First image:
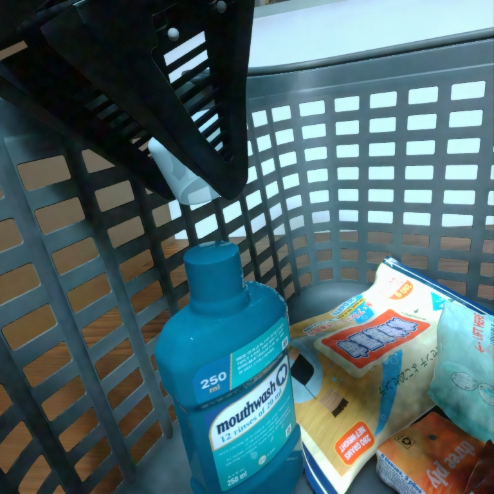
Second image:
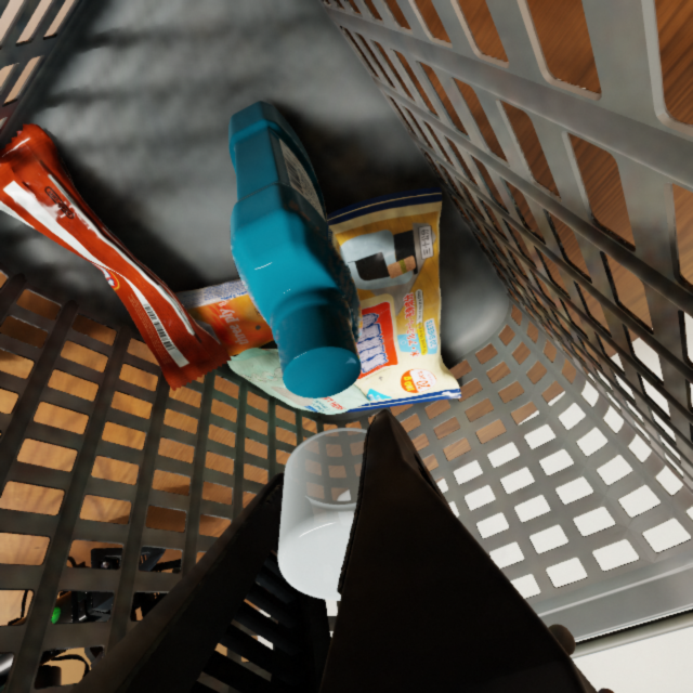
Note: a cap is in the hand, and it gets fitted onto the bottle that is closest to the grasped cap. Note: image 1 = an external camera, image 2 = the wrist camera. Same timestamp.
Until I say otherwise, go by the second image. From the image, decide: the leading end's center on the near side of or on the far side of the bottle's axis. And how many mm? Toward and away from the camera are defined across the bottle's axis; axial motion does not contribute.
far side, 5.8 mm

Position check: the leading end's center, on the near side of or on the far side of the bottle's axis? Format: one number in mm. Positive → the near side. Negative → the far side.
-5.8

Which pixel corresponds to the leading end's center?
[343, 470]

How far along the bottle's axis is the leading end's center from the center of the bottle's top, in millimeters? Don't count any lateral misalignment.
29.7 mm

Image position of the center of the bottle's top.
[323, 376]

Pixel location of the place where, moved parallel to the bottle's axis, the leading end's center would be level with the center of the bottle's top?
[325, 387]

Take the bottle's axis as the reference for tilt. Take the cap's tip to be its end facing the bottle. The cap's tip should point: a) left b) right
a

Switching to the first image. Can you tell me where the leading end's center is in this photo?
[211, 184]

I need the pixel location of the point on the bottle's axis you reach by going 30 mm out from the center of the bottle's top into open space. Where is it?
[198, 186]

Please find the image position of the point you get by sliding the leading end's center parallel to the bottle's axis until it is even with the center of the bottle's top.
[222, 246]

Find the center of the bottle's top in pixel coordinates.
[210, 250]

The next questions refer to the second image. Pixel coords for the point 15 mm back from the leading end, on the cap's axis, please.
[348, 517]

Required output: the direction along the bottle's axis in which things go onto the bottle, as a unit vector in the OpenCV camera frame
[-0.20, -0.72, 0.66]

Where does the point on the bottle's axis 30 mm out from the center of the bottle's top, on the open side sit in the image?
[341, 462]

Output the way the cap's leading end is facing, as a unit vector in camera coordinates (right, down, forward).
[-0.08, -0.51, 0.86]

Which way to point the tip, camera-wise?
Toward the camera.

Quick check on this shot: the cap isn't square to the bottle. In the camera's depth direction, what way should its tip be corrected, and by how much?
Toward the camera, 17°
